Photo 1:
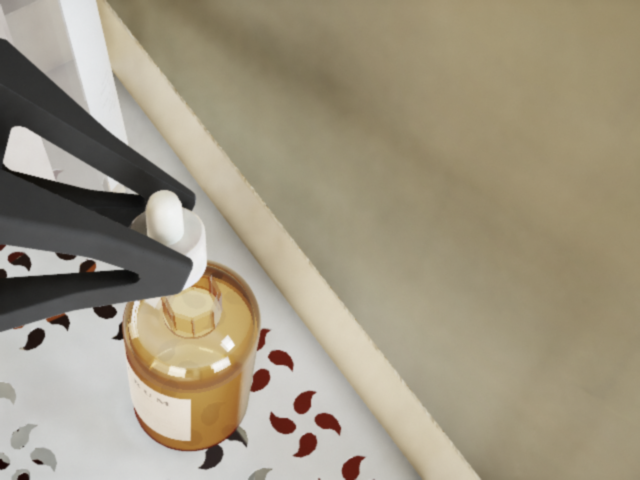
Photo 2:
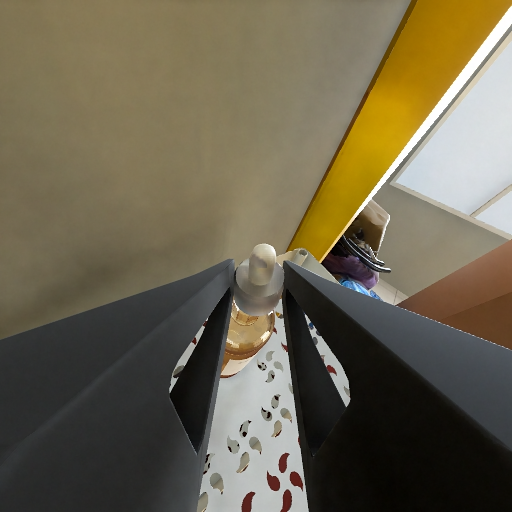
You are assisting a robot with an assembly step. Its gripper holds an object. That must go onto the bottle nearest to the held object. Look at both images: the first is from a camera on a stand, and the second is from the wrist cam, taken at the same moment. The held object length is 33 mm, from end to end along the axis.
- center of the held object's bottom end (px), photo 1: [168, 263]
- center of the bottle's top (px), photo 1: [191, 294]
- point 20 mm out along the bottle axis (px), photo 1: [189, 266]
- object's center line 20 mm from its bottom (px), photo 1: [161, 221]
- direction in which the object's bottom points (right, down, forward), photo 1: [0.00, 0.65, 0.76]
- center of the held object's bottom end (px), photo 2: [256, 293]
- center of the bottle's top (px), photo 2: [249, 301]
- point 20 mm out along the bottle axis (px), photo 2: [255, 285]
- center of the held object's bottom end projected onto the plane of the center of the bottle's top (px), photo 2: [249, 311]
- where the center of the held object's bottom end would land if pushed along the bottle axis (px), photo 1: [172, 294]
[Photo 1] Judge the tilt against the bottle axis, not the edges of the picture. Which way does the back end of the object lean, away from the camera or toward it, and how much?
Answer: Away from the camera, 11.5 degrees.
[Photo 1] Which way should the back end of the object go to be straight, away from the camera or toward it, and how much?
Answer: Toward the camera, 11.5 degrees.
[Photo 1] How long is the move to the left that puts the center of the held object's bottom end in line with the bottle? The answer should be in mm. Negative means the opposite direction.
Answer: -6.4
